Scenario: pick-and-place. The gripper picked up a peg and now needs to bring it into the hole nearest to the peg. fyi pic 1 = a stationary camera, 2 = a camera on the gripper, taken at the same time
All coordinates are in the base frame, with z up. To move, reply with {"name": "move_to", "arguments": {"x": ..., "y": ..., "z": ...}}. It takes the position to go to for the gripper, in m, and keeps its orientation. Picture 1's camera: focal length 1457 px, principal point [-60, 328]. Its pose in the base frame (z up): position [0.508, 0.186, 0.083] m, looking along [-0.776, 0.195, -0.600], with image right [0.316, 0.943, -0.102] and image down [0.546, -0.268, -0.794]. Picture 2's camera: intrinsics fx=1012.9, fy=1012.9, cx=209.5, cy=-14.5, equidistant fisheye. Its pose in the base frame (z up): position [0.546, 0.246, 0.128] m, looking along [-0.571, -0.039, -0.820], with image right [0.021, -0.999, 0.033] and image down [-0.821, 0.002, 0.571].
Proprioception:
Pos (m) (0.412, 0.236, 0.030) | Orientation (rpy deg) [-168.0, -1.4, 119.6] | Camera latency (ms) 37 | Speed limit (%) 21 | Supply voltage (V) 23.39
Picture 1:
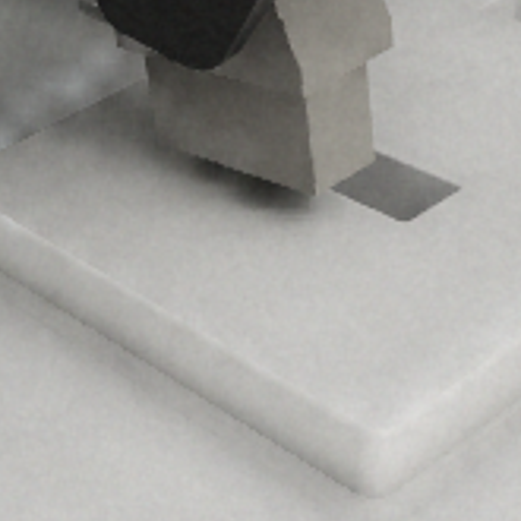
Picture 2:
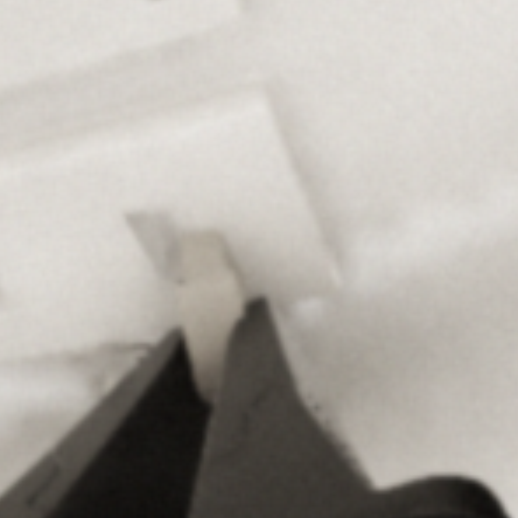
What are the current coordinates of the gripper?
(0.412, 0.236, 0.030)
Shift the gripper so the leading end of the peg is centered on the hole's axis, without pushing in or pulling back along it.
{"name": "move_to", "arguments": {"x": 0.411, "y": 0.244, "z": 0.030}}
